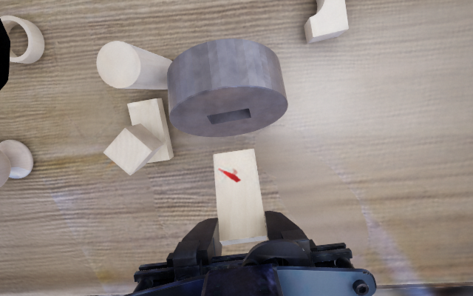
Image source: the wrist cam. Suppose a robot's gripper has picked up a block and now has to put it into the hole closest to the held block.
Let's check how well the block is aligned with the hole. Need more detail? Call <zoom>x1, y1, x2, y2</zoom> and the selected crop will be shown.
<zoom>80, 56, 320, 296</zoom>
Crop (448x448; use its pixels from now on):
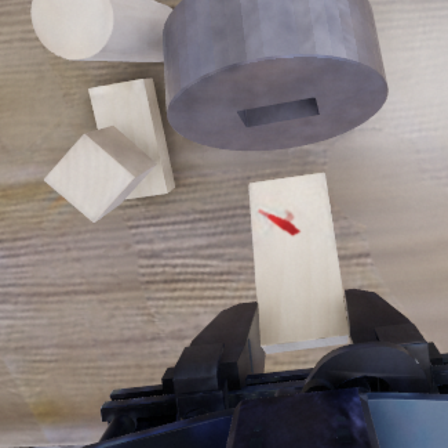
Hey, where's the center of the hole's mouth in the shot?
(279, 113)
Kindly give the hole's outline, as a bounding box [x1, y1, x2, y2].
[236, 97, 319, 127]
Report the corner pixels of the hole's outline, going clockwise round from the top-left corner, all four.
(236, 111), (315, 97), (319, 114), (246, 127)
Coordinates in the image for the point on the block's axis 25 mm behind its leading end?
(295, 245)
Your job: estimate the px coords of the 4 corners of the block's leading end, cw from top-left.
(248, 181), (324, 171), (325, 189), (253, 199)
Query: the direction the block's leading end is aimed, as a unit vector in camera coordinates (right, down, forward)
[-0.11, -0.87, 0.49]
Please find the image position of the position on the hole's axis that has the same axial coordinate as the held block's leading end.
(288, 187)
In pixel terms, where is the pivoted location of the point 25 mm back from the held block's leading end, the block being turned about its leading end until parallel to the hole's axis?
(296, 249)
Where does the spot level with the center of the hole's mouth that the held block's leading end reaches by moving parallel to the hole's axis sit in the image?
(278, 110)
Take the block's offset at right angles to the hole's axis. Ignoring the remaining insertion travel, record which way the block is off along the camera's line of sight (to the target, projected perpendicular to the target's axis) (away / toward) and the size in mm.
Toward, 3.2 mm
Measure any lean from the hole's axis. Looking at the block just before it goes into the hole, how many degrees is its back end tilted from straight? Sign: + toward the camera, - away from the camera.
+12°
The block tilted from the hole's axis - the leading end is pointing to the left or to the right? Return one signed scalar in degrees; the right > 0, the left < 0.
0
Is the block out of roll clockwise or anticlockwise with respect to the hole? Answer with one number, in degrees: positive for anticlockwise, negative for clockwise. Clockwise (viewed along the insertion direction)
-5
